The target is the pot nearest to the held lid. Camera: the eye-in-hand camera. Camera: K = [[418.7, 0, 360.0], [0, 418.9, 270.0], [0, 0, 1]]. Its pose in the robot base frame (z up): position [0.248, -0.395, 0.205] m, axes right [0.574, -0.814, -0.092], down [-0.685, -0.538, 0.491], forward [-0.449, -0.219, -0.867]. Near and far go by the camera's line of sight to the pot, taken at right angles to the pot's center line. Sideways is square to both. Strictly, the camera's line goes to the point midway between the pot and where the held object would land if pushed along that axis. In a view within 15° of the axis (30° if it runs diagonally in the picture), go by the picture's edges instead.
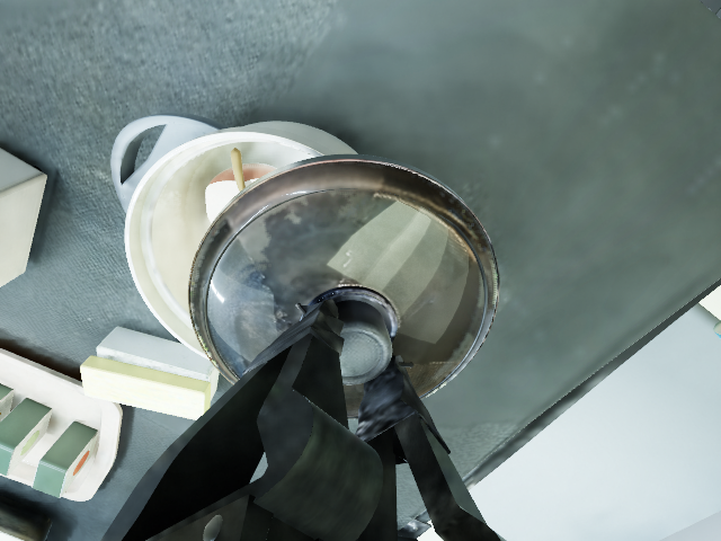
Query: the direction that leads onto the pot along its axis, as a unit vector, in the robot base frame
[0.00, 0.00, -1.00]
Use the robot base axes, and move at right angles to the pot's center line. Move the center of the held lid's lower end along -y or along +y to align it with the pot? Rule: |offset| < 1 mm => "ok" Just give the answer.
+y
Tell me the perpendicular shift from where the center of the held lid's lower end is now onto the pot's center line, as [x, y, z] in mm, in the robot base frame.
[-19.3, 31.9, 0.0]
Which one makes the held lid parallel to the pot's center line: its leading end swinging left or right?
Right
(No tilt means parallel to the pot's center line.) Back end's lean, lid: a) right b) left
a
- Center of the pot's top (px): (262, 276)
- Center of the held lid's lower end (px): (347, 303)
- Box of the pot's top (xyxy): [125, 132, 401, 379]
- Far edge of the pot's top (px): (231, 371)
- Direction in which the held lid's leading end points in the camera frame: [-0.09, -0.49, 0.87]
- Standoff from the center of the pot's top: 12.6 mm
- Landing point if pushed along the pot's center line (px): (351, 286)
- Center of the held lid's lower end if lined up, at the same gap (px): (252, 292)
